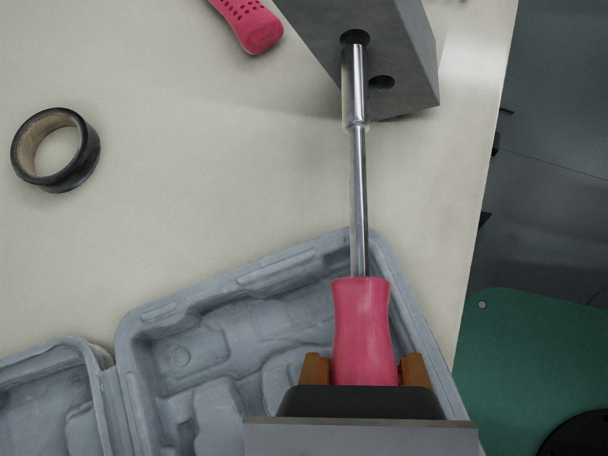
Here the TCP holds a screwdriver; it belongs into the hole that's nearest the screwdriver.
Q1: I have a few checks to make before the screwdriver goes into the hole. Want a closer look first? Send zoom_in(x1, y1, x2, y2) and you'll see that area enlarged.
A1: zoom_in(300, 0, 440, 140)
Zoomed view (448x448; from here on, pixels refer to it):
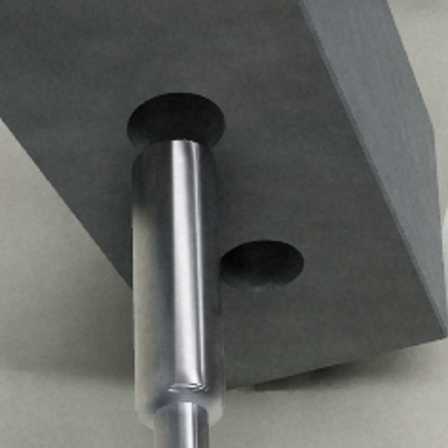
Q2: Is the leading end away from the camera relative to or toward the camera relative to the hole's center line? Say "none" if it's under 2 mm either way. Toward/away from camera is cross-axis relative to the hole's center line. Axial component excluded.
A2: away
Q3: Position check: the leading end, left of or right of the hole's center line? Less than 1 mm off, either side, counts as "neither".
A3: neither
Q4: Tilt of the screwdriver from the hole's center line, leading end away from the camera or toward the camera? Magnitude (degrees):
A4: 0°
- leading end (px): [174, 166]
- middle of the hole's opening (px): [175, 127]
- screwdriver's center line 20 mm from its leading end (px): [178, 311]
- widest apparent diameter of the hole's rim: 99 px
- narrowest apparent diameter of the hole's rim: 67 px
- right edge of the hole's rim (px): [225, 124]
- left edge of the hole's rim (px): [126, 130]
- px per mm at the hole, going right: 8.8
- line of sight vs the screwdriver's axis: 51°
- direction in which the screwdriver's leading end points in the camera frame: [0.01, -0.95, 0.30]
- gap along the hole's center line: 0.02 cm
